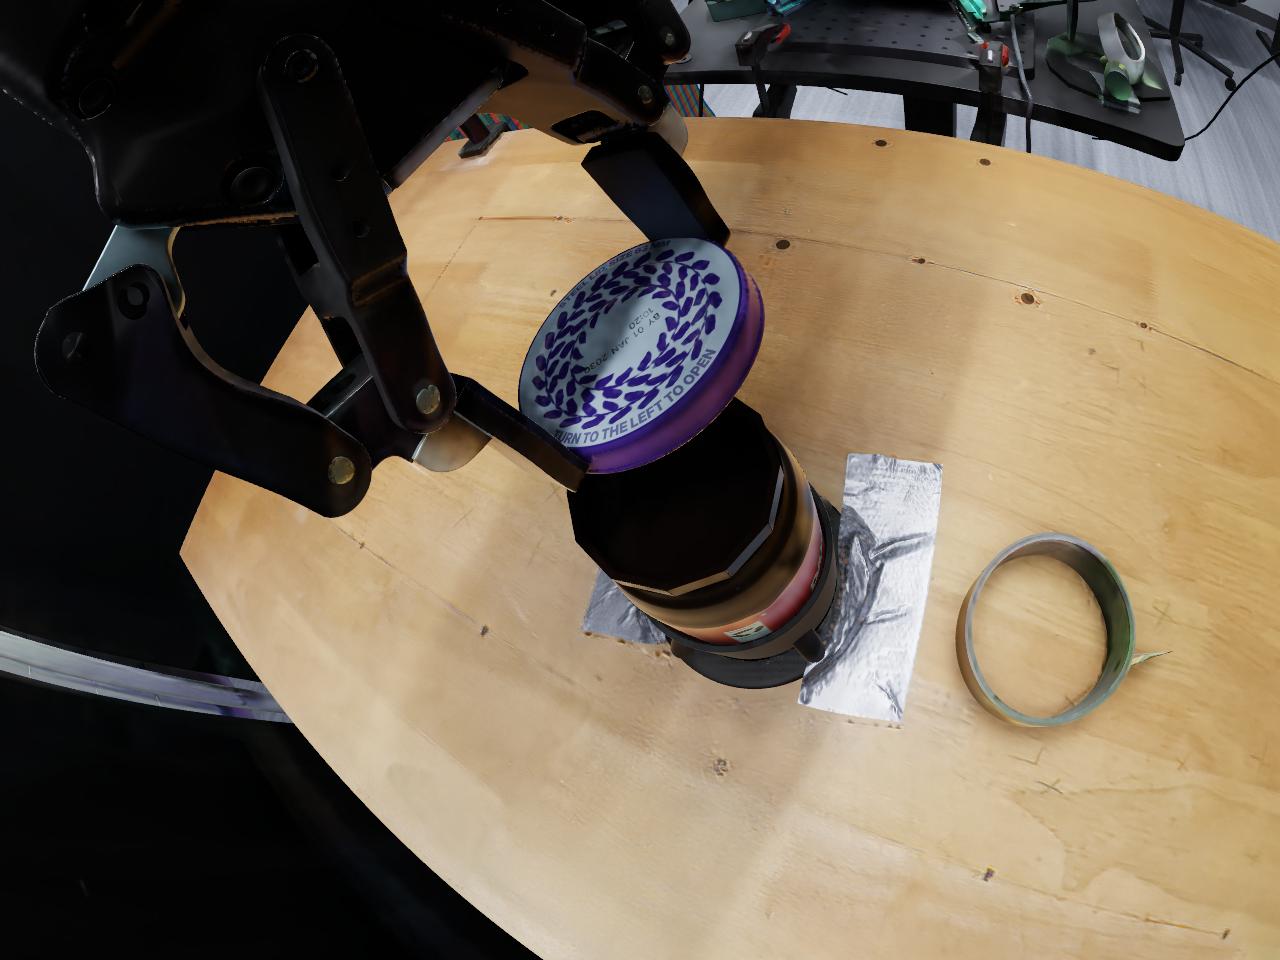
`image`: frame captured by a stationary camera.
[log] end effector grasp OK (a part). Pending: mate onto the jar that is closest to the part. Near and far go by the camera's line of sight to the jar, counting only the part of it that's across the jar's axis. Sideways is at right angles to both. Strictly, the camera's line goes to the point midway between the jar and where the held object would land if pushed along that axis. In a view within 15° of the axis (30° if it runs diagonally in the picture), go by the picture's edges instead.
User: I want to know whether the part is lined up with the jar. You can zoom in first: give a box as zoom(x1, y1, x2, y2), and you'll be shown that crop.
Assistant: zoom(440, 150, 1010, 720)
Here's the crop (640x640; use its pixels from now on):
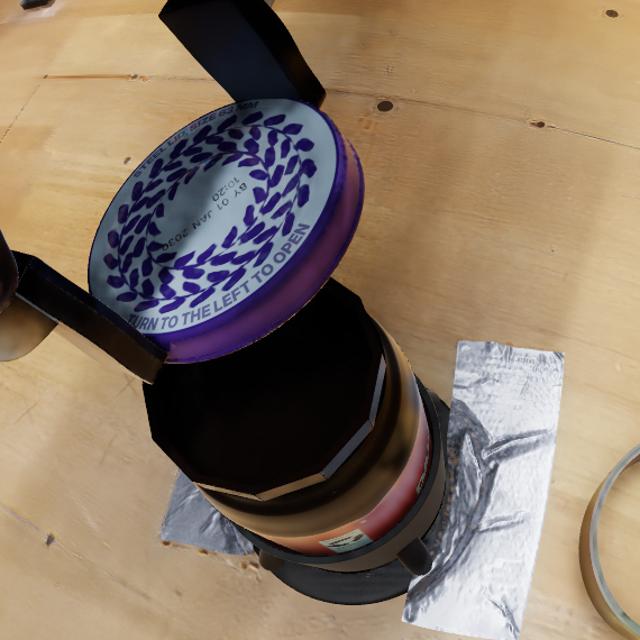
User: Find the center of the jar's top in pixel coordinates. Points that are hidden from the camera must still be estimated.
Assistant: (255, 369)
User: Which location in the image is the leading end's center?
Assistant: (224, 228)
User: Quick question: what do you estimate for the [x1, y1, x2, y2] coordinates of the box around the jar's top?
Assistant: [142, 261, 378, 492]
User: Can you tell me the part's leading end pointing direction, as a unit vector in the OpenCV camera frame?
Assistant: [0.54, 0.43, 0.73]
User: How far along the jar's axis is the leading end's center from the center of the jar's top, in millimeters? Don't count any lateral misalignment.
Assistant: 25.6 mm
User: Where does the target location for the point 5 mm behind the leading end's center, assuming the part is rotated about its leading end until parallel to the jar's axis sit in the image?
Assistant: (216, 215)
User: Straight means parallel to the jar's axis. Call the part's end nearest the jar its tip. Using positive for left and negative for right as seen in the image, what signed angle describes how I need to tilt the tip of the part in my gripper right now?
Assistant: 7°
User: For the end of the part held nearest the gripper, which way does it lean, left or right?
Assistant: left
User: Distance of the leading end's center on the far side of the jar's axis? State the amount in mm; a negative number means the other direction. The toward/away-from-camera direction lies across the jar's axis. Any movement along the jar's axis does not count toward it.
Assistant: +18.7
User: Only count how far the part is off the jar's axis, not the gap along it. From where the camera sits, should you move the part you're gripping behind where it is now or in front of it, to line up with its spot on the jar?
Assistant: In front
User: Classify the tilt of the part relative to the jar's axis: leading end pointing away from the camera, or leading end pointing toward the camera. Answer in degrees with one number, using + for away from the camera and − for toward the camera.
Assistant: -11
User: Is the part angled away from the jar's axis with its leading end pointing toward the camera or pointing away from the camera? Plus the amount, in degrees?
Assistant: 11 degrees toward
